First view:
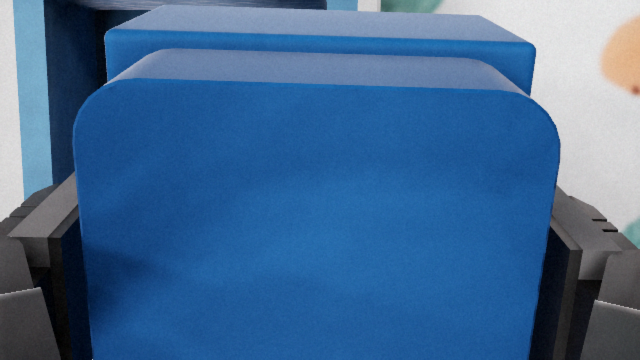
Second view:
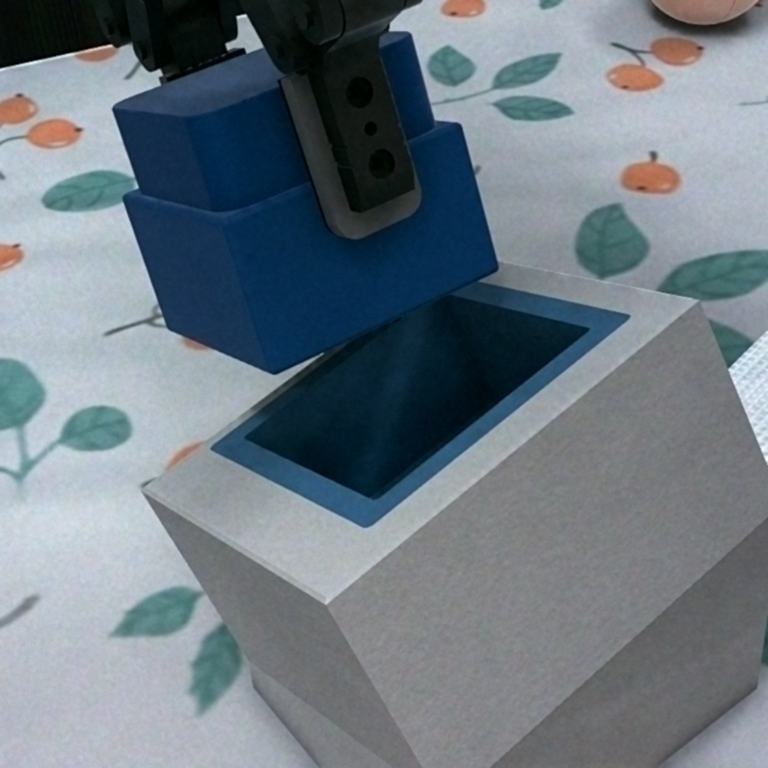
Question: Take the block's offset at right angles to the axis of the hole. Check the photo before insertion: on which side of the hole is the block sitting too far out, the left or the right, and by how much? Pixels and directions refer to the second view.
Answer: The left, 7.8 mm
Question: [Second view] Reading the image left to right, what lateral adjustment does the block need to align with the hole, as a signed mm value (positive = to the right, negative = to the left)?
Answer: +7.8 mm
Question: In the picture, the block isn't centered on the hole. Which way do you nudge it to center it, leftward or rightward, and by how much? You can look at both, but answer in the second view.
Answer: Rightward, 7.8 mm
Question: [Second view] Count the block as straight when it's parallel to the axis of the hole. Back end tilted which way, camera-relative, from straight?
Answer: Away from the camera.
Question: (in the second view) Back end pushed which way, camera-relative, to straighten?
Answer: Toward the camera.
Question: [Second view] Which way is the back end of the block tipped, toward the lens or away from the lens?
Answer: Away from the lens
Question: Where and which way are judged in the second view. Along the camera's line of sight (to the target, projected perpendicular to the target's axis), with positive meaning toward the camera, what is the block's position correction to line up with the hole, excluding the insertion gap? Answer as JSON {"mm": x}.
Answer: {"mm": 29.4}
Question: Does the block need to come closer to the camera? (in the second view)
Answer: Yes.
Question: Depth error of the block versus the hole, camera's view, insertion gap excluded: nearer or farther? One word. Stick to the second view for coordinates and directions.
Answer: farther
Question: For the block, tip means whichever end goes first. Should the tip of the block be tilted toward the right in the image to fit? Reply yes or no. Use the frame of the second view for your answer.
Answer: yes
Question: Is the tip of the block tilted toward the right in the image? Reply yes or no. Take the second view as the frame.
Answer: no
